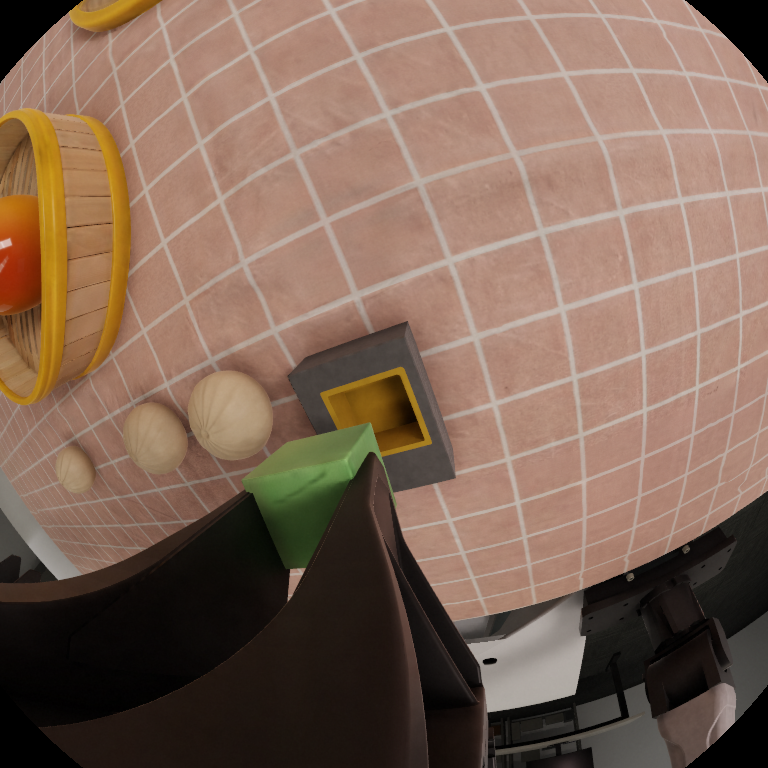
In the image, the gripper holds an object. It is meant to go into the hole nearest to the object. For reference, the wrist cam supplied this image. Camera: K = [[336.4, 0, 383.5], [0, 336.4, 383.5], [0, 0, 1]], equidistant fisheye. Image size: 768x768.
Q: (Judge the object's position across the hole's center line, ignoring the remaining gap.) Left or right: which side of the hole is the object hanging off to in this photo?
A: left

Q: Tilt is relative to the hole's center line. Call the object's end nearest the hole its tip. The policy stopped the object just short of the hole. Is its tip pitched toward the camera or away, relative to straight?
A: Its tip is pitched away from the camera.

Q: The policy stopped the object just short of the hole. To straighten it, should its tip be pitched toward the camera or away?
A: Its tip should be pitched toward the camera.

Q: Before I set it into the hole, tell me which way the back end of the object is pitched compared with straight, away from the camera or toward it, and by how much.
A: Toward the camera by 12°

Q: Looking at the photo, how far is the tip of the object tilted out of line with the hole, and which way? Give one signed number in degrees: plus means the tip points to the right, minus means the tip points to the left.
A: 4°

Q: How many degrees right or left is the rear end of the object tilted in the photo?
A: 4° left.

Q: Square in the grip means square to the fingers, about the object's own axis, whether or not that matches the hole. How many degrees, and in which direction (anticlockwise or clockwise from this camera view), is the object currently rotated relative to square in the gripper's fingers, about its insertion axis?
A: 2°, anticlockwise

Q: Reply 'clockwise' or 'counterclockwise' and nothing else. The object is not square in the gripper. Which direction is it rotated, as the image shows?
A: counterclockwise

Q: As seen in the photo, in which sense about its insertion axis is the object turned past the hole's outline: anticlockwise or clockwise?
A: clockwise

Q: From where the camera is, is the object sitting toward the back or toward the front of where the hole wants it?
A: back

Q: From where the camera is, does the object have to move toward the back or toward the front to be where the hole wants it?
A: front

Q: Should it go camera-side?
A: Yes.
